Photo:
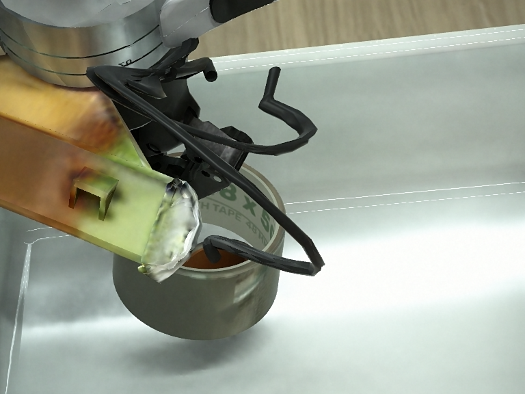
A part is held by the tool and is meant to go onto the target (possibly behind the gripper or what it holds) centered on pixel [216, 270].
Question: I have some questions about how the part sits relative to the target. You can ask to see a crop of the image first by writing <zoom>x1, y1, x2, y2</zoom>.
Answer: <zoom>90, 134, 350, 394</zoom>
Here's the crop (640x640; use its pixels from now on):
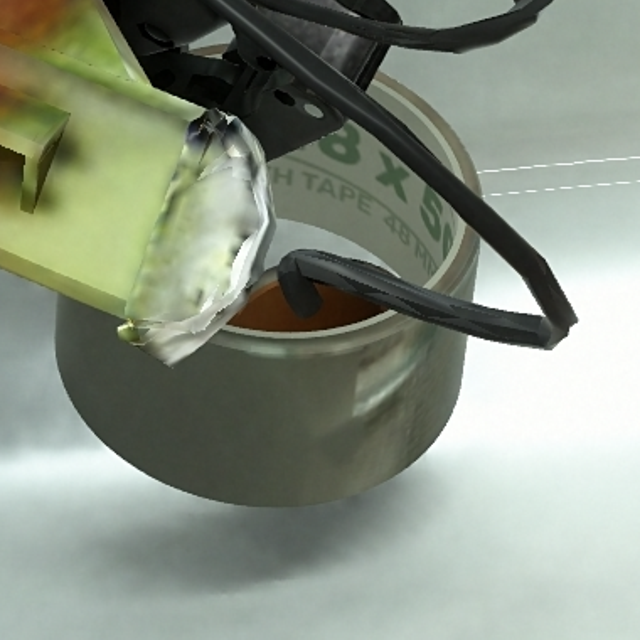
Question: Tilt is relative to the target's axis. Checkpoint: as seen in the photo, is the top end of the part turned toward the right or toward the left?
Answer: right
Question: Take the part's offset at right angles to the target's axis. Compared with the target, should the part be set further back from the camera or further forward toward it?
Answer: Further back
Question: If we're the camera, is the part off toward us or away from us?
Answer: toward us
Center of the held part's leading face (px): (259, 349)
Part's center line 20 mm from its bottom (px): (265, 284)
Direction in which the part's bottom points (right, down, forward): [-0.09, 0.70, 0.71]
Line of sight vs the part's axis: 42°
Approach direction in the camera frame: [0.14, 0.69, 0.71]
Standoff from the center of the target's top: 12.6 mm
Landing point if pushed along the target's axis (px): (268, 389)
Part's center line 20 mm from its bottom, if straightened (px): (243, 285)
